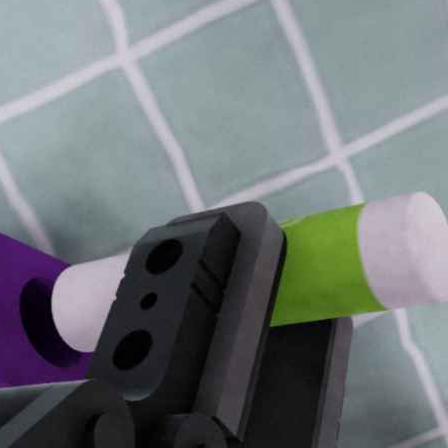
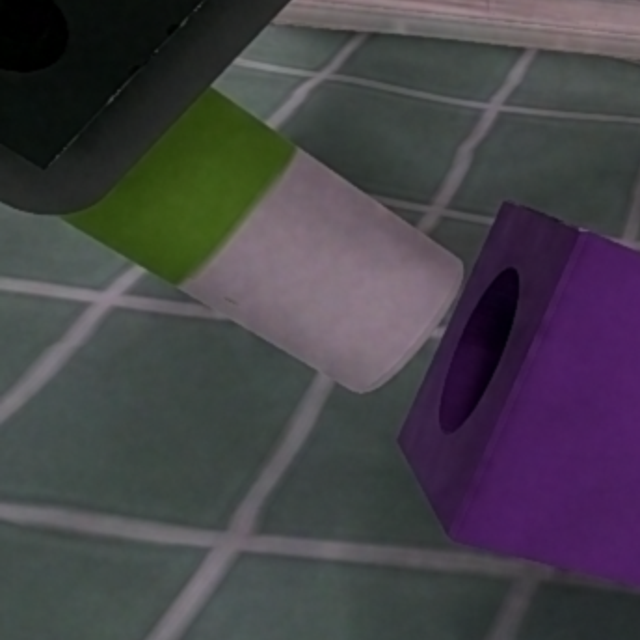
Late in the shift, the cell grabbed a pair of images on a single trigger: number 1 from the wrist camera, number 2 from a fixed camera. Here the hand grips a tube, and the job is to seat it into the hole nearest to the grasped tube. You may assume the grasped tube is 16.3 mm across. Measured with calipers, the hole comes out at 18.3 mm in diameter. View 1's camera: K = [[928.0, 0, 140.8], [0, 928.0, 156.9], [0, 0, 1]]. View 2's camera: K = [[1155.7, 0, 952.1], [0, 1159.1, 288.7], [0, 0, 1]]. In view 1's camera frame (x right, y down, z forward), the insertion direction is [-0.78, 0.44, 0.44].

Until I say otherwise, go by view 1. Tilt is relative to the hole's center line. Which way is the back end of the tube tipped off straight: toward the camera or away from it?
The back end is tipped toward the camera.
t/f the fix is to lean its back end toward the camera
false
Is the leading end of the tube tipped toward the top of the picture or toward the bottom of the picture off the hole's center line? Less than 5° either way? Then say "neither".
Up
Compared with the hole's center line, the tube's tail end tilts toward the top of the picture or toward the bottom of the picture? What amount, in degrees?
Down, 12°
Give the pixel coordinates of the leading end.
(79, 308)
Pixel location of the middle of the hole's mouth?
(53, 321)
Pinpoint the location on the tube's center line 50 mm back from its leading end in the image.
(315, 266)
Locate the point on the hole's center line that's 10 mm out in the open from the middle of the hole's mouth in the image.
(92, 302)
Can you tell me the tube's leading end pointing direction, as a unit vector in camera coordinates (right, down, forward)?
[-0.78, 0.23, 0.58]
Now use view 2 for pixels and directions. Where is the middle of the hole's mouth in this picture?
(478, 349)
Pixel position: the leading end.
(413, 327)
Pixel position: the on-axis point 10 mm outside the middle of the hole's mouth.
(380, 316)
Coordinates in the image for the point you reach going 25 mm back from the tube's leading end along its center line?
(170, 172)
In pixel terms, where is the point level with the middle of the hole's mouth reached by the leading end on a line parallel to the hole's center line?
(478, 349)
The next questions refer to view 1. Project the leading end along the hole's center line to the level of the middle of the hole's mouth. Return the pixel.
(52, 321)
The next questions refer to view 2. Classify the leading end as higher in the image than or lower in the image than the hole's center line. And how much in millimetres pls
0 mm
